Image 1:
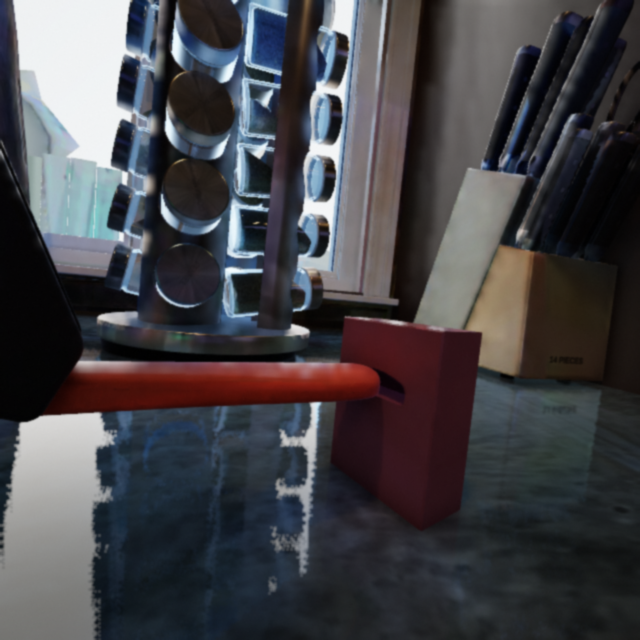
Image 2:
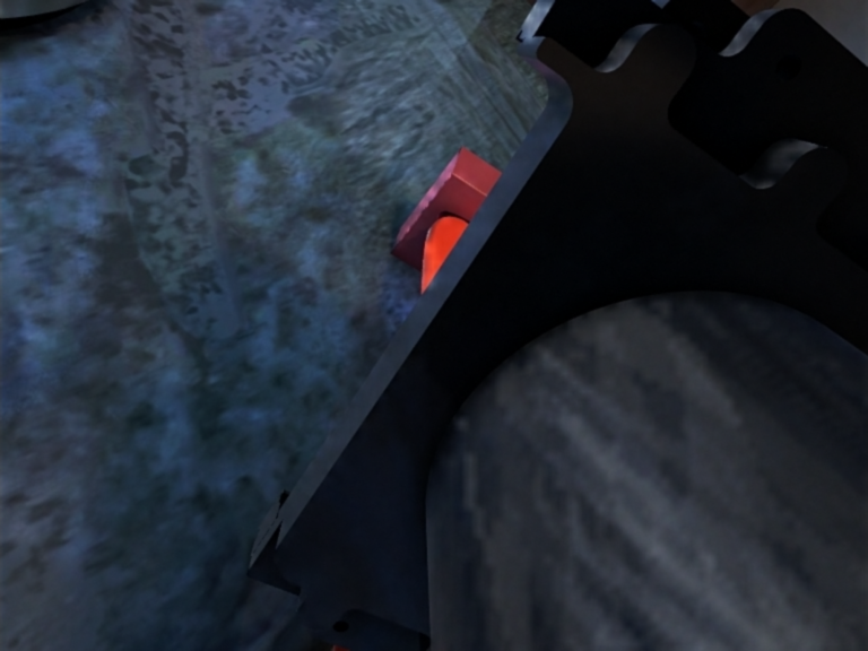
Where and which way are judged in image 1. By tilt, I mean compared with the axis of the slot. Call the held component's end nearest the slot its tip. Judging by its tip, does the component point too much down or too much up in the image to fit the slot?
down
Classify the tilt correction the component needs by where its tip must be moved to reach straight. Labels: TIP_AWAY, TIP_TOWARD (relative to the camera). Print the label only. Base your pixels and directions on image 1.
TIP_TOWARD
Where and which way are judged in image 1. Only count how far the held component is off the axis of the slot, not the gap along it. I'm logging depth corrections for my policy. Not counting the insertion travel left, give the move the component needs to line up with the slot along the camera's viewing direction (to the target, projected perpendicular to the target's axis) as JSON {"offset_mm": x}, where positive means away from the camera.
{"offset_mm": -2.2}
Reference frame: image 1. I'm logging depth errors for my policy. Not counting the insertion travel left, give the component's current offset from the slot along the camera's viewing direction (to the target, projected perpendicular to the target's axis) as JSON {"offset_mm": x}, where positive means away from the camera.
{"offset_mm": 2.2}
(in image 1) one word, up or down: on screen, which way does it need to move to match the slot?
down
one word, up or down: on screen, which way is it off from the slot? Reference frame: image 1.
up
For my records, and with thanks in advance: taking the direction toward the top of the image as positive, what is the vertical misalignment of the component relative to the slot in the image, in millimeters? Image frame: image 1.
+1.8 mm
